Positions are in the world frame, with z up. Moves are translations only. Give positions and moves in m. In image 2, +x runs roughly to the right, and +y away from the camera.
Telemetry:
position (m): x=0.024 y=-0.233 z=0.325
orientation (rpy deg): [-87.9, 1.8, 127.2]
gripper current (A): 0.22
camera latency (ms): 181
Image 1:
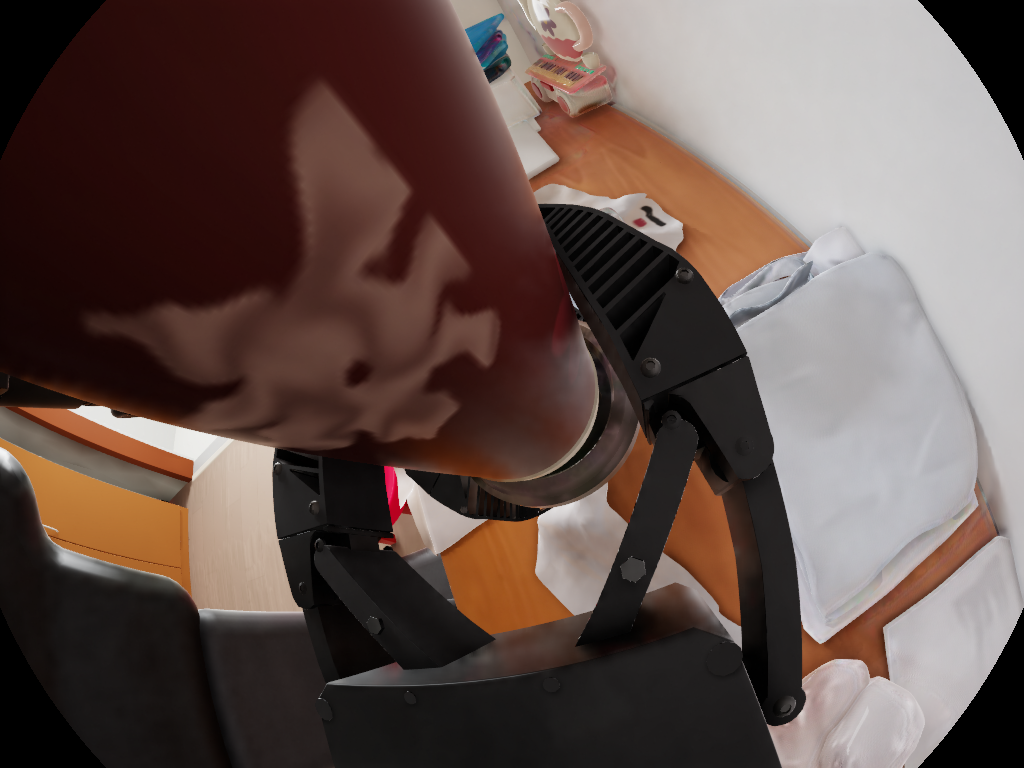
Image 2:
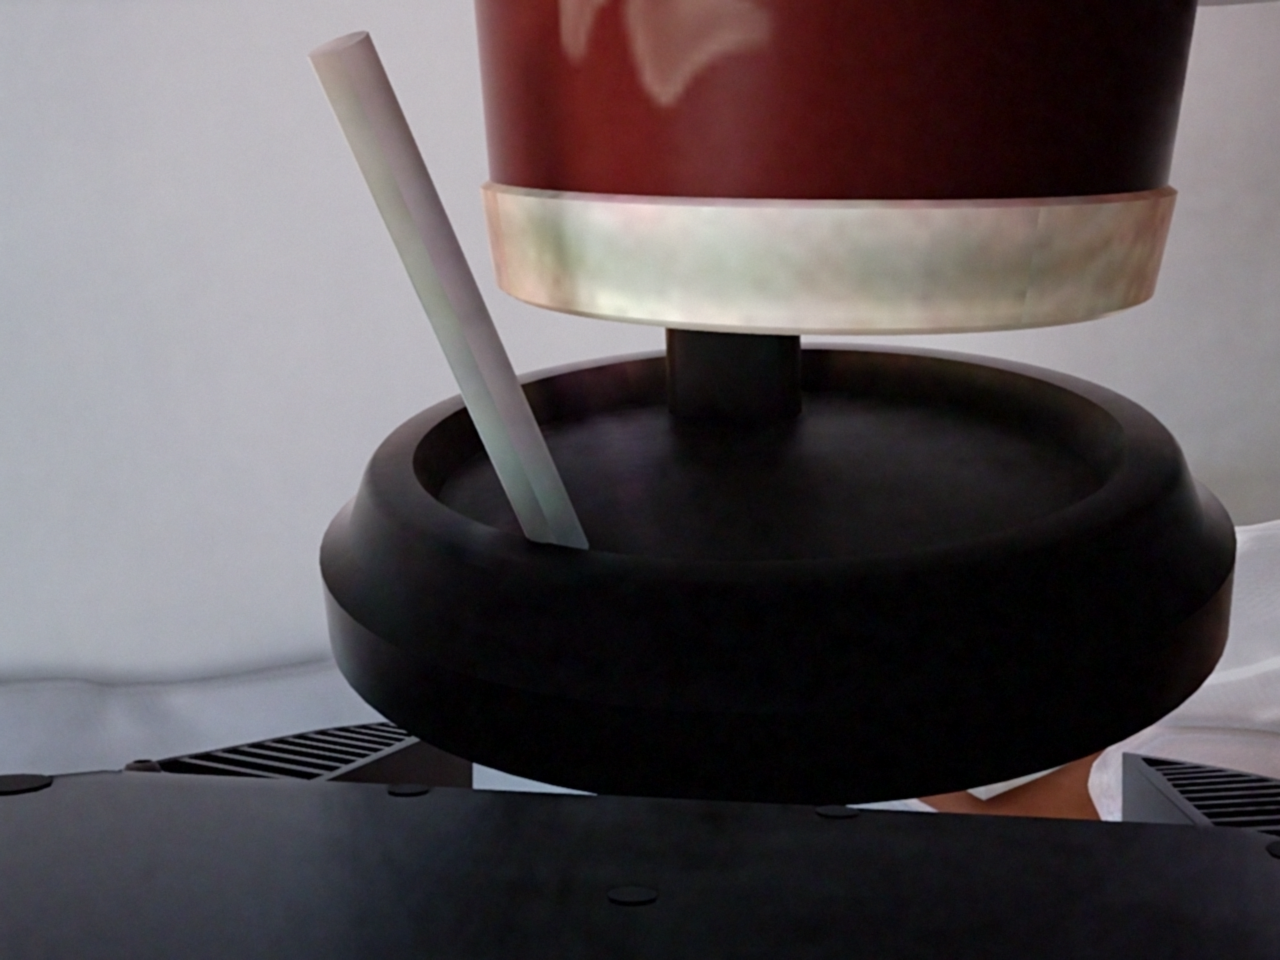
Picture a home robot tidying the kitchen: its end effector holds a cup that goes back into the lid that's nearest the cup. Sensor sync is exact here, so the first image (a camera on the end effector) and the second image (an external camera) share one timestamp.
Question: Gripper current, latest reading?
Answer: 0.22 A
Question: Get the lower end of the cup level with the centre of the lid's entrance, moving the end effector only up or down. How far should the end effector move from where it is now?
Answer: x=0.000 y=0.000 z=-0.015
